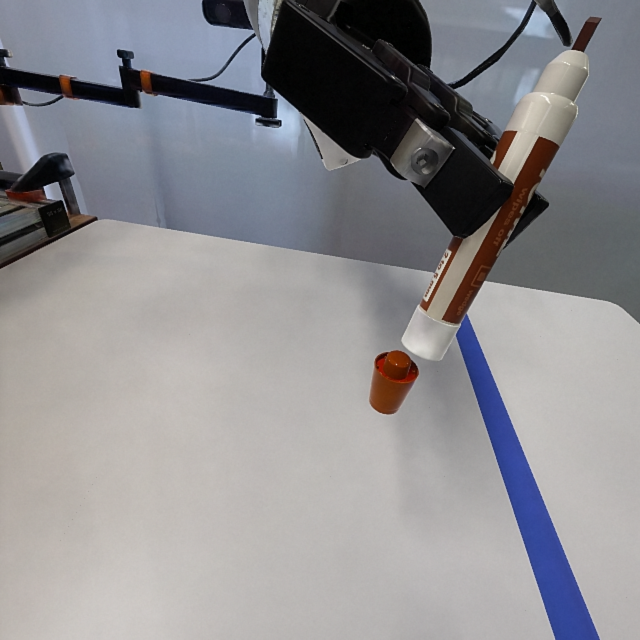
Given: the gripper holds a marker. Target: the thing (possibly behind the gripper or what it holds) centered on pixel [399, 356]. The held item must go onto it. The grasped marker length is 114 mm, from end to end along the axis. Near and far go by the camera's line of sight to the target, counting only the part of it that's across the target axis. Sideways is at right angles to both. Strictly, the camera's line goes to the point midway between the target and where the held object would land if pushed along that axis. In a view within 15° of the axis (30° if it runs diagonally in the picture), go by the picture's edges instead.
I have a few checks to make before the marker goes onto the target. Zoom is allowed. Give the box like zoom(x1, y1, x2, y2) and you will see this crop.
zoom(370, 270, 480, 380)
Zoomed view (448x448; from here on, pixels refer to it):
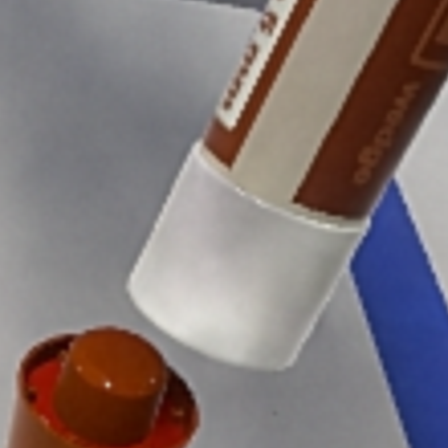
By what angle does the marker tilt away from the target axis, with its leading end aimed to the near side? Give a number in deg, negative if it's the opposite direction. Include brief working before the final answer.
If it were straight, the marker would be seen about 54° from end-on
It's seen about 68° from end-on
Its top leans 68 - 54 = 14° to the far side, so its leading end points to the near side
Final answer: 14
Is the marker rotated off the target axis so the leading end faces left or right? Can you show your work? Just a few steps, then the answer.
Leading end at (209,320)
30 mm back along its center line: (347,57)
If it were straight, that would be at (307,68)
The difference has a component of 36.7 px right
At about 11.47 px/mm, that's 36.7 / 11.47 = 3.2 mm
Its top leans asin(3.2 / 30) = 6° that way, so its leading end points left
Final answer: Left
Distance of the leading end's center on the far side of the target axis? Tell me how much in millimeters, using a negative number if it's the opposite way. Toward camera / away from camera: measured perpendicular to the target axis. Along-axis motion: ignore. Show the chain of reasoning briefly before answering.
Leading end at (209,320), target at (121,354)
Gap along the axis ≈ 2.7 mm
Pushed straight on, it lands at (201,340)
Its miss has a component of 40.6 px to the far side
Scale that way ≈ 5.94 px/mm
Offset = 40.6 / 5.94 = 6.8 mm
Final answer: 6.8
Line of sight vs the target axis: 52°
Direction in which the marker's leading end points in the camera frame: [-0.31, 0.86, 0.41]
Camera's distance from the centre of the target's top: 14.5 cm
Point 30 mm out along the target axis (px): (208,103)
